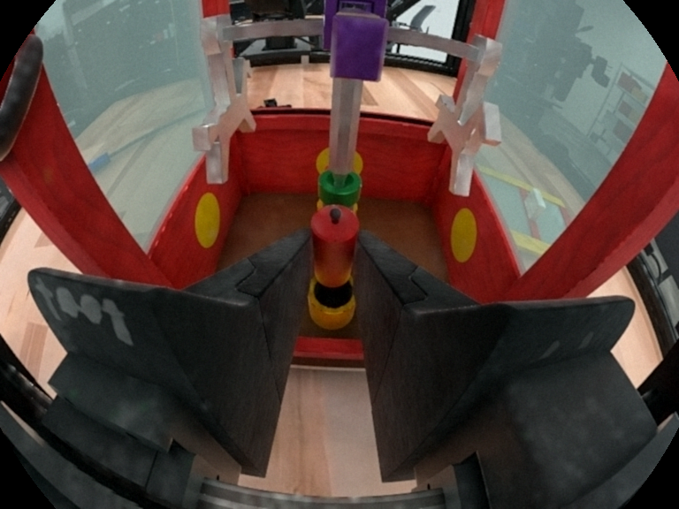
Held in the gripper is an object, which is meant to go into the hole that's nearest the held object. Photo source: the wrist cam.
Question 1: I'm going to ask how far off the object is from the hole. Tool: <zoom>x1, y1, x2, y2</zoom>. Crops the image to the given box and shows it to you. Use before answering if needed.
<zoom>250, 180, 420, 350</zoom>
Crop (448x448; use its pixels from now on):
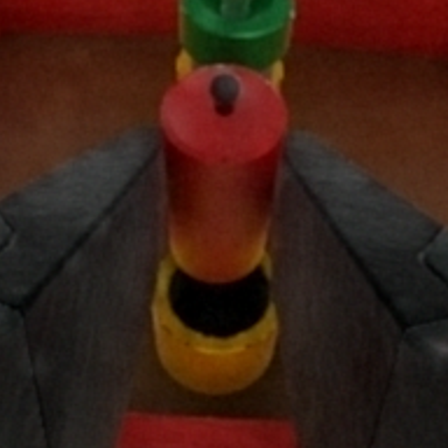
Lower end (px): (217, 241)
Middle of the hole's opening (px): (218, 290)
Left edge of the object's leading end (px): (170, 238)
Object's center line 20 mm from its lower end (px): (221, 168)
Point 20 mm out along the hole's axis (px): (224, 215)
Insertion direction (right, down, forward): [-0.06, 0.58, 0.81]
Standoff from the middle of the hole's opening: 3.2 mm
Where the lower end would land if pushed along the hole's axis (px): (216, 252)
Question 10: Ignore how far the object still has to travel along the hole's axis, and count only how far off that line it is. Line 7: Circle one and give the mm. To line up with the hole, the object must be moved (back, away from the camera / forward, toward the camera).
Forward, toward the camera, 6.6 mm
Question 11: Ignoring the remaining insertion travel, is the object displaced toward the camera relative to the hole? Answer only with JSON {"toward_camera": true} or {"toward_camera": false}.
{"toward_camera": false}
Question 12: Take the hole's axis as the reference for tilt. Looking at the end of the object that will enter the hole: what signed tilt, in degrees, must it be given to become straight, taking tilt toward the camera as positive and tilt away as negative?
5°
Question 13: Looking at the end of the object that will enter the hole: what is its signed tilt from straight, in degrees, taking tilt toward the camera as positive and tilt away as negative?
-5°
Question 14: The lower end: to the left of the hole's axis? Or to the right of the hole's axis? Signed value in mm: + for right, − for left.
-0.8
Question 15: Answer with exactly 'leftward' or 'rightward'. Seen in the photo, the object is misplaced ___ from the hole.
leftward
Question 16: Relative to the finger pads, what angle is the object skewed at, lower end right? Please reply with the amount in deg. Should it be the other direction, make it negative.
0
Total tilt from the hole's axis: 5°
